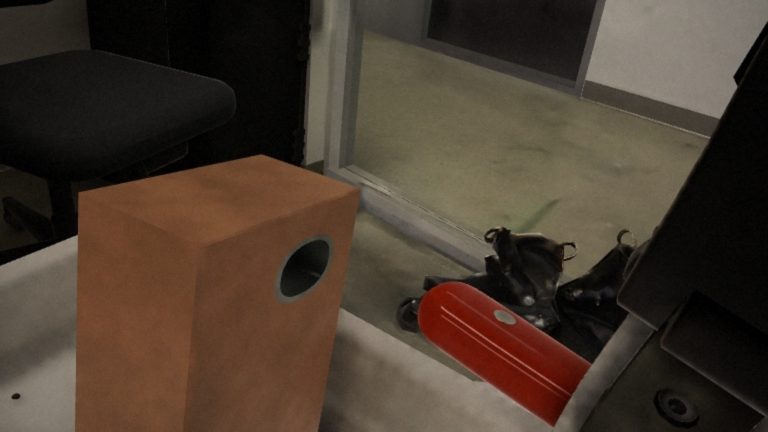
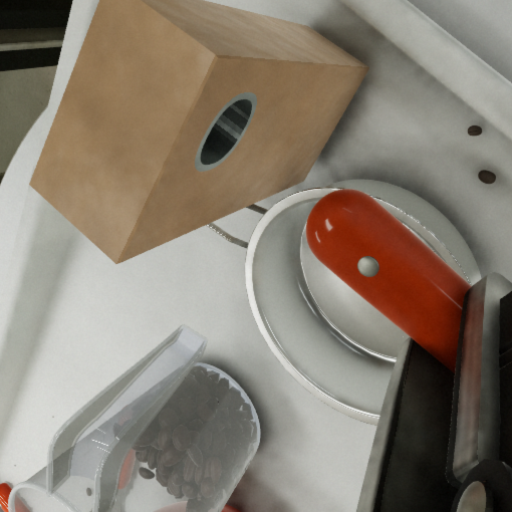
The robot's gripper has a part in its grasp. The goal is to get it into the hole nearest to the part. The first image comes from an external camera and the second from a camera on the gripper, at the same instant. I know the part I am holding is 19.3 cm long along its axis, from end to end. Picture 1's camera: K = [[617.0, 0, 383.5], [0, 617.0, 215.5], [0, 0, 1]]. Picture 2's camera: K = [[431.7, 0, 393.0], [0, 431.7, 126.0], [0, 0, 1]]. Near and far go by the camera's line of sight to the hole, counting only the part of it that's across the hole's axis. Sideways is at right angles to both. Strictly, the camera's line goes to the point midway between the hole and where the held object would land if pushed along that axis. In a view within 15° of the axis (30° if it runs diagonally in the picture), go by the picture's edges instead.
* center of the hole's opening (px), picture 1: (306, 267)
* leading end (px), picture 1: (427, 296)
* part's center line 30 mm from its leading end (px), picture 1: (552, 381)
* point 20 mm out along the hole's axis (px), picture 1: (381, 299)
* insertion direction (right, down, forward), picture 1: [-0.87, -0.31, 0.39]
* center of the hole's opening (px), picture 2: (226, 132)
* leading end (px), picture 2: (316, 203)
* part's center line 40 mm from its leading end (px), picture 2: (455, 324)
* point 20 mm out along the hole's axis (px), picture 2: (289, 181)
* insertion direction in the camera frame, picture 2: [-0.81, -0.56, 0.20]
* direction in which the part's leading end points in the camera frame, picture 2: [-0.76, -0.65, 0.02]
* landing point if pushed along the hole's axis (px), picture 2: (219, 128)
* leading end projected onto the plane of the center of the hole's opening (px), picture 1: (312, 250)
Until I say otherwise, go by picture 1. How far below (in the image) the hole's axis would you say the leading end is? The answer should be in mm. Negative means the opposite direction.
-4
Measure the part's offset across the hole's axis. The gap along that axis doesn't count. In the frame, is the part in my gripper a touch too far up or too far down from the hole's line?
up
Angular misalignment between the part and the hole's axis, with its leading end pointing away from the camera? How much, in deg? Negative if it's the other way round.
+3.4
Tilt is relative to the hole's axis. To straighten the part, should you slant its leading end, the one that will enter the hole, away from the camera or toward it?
toward
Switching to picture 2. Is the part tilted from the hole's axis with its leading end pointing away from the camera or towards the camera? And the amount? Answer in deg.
towards, 11.4°
